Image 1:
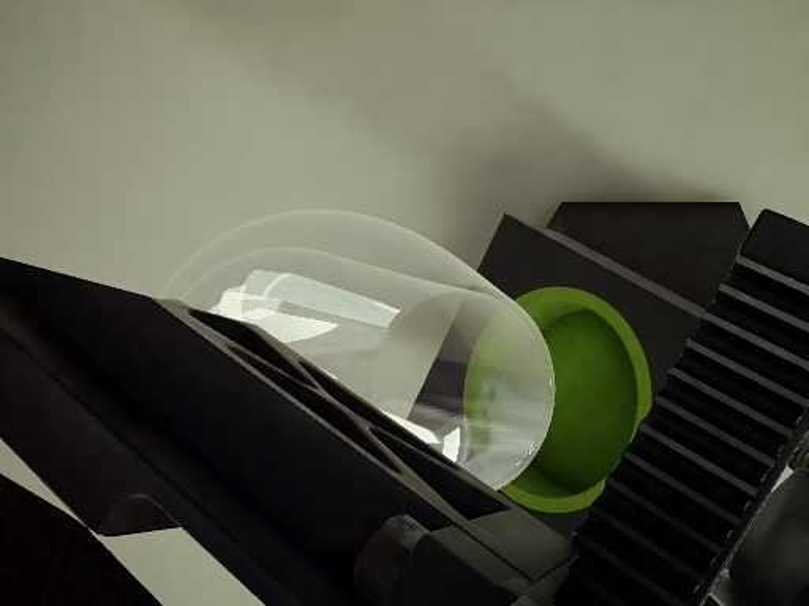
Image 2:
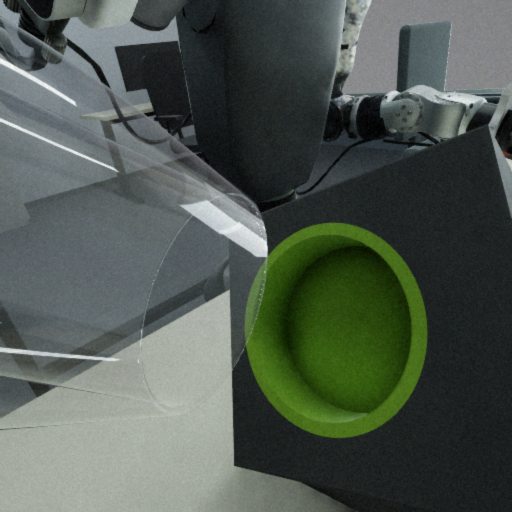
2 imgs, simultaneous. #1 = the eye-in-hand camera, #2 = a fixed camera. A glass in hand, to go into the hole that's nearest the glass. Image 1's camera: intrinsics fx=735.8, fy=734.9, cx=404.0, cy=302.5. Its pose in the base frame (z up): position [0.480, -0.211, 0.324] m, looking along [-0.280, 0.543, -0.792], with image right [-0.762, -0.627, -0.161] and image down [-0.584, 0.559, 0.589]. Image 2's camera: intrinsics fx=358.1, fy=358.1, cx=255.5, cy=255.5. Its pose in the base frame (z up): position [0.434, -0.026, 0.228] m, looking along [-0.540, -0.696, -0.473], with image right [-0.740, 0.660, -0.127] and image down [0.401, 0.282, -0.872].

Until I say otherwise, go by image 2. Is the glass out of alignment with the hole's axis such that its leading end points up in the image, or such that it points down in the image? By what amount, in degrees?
down, 10 degrees
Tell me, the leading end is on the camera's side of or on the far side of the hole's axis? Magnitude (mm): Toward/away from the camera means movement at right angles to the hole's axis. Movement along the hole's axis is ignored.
far side, 3.9 mm
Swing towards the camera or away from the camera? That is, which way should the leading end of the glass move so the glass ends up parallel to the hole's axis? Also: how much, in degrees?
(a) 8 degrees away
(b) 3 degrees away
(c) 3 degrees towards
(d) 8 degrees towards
a
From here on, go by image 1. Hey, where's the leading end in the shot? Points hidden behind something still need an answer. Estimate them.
(455, 388)
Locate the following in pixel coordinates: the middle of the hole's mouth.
(547, 396)
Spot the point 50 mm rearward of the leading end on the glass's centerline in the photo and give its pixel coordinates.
(340, 376)
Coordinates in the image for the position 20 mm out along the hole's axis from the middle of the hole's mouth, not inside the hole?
(509, 393)
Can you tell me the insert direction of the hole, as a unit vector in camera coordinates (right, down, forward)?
[0.72, 0.15, 0.68]
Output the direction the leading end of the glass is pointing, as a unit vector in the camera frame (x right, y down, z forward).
[0.55, 0.15, 0.82]
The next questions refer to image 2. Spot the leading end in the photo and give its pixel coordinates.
(193, 293)
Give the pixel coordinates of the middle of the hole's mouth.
(318, 323)
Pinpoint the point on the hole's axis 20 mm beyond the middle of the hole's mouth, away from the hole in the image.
(282, 321)
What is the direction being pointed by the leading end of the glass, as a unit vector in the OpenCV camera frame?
[0.75, 0.33, 0.57]
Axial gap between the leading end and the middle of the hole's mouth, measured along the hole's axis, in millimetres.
52.3 mm
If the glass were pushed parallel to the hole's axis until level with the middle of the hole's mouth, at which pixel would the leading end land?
(310, 306)
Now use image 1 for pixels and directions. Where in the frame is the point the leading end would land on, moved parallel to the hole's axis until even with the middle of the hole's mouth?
(565, 399)
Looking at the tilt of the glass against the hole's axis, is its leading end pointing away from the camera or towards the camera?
away
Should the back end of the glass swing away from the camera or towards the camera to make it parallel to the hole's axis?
away
